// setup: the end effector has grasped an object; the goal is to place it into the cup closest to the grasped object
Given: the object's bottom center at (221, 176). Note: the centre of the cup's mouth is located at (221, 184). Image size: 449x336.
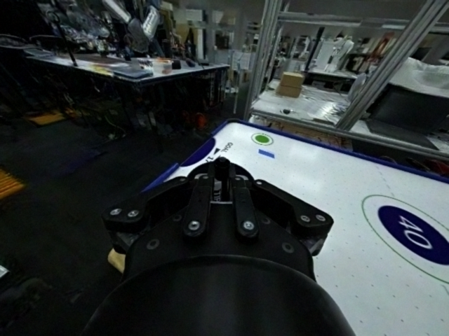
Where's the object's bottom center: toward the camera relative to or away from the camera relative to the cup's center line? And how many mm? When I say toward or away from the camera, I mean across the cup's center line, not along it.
away, 9 mm

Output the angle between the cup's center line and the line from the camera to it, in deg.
38°

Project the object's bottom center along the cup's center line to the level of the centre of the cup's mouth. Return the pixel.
(221, 179)

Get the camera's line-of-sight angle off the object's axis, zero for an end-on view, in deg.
43°

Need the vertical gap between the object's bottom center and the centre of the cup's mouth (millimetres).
5 mm

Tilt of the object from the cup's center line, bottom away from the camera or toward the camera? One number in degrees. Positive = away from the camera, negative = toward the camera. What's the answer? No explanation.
-1

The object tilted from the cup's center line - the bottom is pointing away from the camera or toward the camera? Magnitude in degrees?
toward, 1°

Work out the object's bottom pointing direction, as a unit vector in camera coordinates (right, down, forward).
[-0.07, 0.73, 0.68]

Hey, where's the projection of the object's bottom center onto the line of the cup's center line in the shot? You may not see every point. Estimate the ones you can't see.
(221, 182)
